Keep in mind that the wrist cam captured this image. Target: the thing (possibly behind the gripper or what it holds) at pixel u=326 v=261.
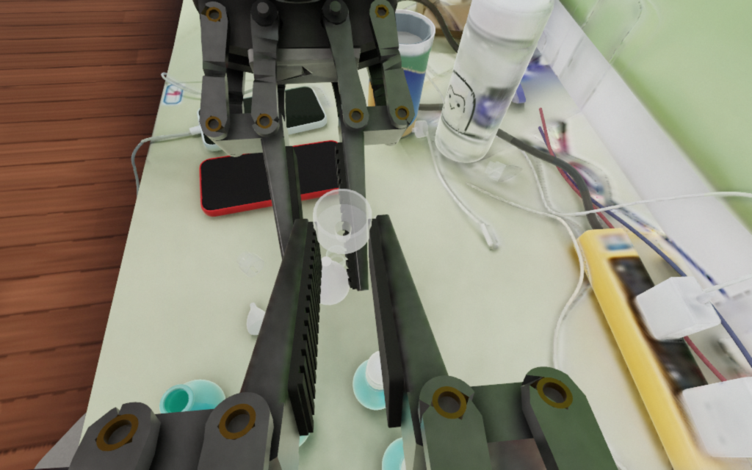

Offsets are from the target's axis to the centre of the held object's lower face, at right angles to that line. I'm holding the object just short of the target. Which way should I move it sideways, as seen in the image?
Left.
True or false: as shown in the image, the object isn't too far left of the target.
True
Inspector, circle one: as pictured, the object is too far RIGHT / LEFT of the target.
Right
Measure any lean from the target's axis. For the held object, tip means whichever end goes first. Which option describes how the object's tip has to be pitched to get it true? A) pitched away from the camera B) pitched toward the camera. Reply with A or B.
B
